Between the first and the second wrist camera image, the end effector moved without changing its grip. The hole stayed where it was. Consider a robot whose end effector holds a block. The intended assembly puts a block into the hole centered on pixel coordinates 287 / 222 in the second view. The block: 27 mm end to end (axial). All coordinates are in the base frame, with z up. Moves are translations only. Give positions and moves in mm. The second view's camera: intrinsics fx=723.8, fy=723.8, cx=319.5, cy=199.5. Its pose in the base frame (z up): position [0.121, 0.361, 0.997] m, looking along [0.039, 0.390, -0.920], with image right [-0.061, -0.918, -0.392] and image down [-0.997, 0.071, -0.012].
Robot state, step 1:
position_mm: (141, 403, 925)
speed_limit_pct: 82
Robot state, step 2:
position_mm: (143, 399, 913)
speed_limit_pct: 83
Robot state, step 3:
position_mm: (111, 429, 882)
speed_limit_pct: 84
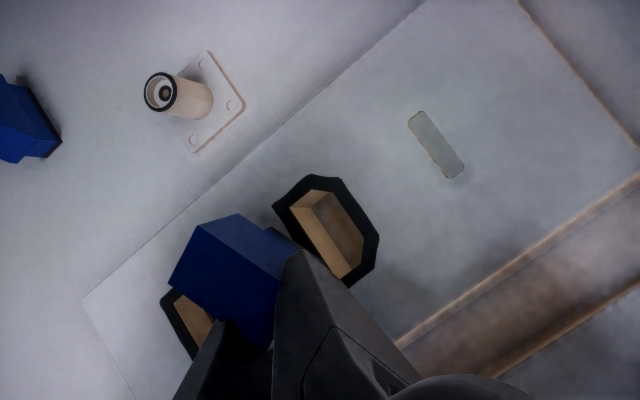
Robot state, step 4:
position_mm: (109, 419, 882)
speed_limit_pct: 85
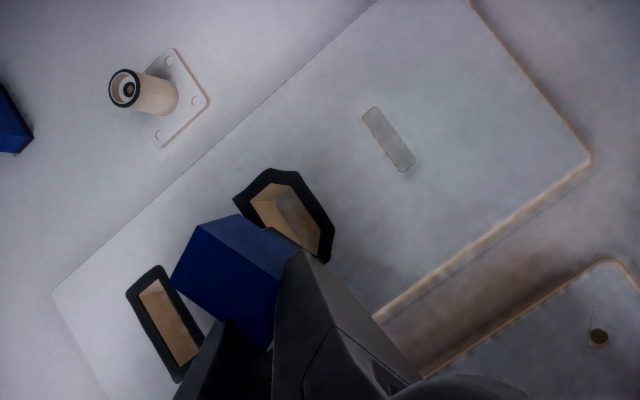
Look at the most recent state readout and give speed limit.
85%

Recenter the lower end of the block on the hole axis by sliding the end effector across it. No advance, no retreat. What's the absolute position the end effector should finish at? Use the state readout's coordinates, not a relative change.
(117, 420, 882)

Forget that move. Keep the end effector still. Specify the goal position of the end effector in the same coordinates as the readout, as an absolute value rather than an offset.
(109, 419, 882)
